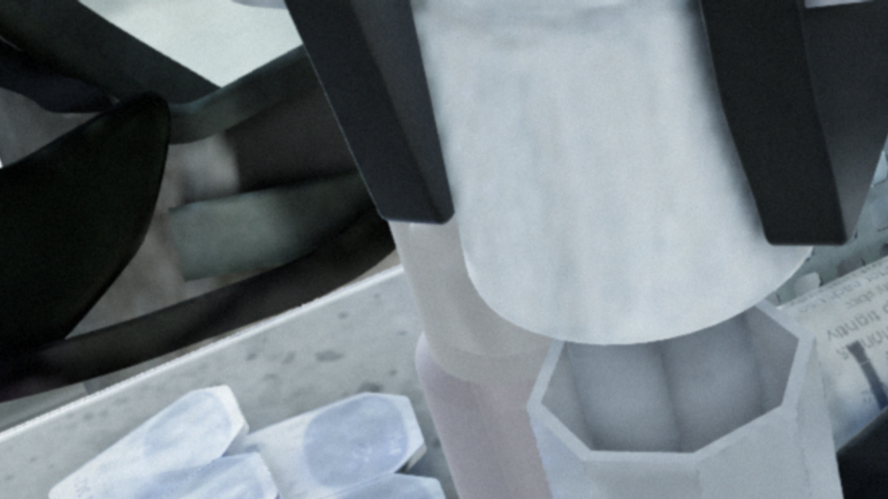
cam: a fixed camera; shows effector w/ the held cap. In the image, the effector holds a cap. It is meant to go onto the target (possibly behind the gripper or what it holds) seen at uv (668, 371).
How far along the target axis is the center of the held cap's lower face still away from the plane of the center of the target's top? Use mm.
12.2 mm
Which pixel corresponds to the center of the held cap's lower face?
(642, 244)
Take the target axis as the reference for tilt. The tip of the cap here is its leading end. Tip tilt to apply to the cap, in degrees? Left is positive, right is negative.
-2°
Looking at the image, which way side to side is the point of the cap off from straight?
Left
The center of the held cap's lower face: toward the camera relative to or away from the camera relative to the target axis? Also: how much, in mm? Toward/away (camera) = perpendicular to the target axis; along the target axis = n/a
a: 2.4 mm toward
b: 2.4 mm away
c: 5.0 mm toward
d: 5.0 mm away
d
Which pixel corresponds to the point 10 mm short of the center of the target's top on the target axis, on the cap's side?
(649, 292)
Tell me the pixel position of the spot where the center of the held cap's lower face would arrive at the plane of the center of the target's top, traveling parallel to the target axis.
(664, 340)
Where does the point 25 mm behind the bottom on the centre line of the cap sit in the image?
(602, 23)
